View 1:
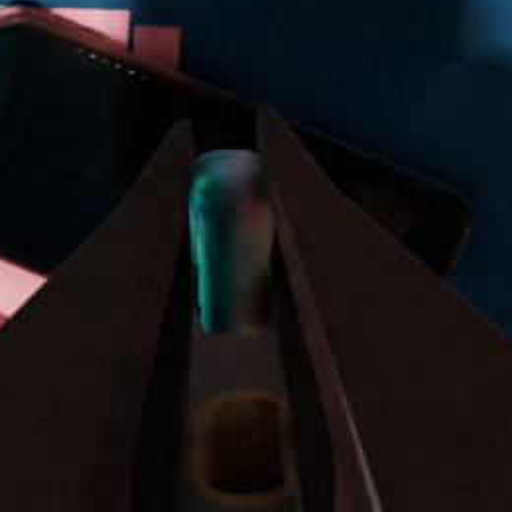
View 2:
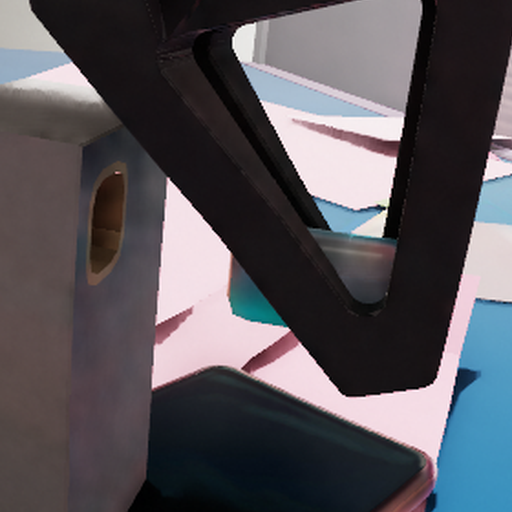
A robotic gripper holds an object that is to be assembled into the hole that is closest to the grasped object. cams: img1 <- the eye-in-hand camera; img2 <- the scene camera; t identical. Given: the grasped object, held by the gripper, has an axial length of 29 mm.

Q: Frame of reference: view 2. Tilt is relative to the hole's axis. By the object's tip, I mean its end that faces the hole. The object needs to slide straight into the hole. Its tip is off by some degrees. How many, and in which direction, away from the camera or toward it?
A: 3 degrees, away from the camera.
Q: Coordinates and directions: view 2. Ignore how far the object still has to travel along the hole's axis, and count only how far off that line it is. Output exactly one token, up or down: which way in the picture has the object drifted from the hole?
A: down
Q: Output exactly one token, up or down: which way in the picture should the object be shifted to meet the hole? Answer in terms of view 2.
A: up
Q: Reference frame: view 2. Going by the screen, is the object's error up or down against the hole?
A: The error is down on the screen.
